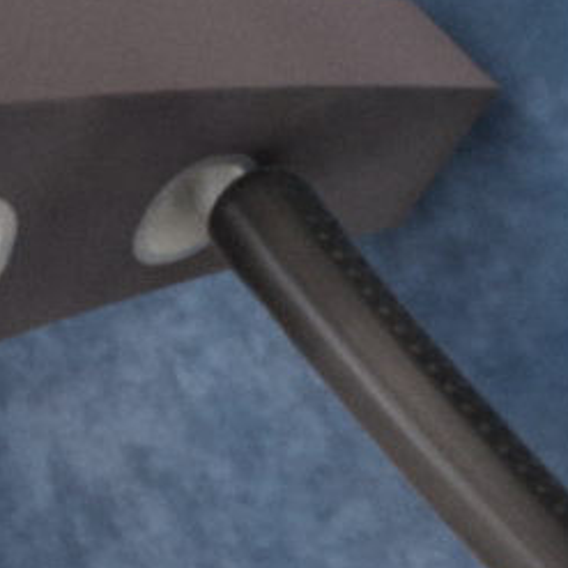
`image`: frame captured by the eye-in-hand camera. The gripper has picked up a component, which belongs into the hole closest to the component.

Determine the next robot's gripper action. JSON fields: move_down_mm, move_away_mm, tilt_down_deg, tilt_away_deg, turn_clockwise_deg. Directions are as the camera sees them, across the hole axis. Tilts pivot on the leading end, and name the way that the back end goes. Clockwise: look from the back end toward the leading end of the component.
{"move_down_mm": 8.6, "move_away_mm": -3.5, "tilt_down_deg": -4, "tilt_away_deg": 5, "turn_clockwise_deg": 0}
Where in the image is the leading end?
(251, 200)
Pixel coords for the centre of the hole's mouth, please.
(197, 209)
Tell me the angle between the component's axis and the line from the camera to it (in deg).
58°
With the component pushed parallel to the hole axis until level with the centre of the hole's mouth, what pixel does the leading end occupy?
(235, 182)
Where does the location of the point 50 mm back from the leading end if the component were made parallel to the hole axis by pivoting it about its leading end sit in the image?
(424, 383)
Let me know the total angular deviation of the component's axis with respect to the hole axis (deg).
6°
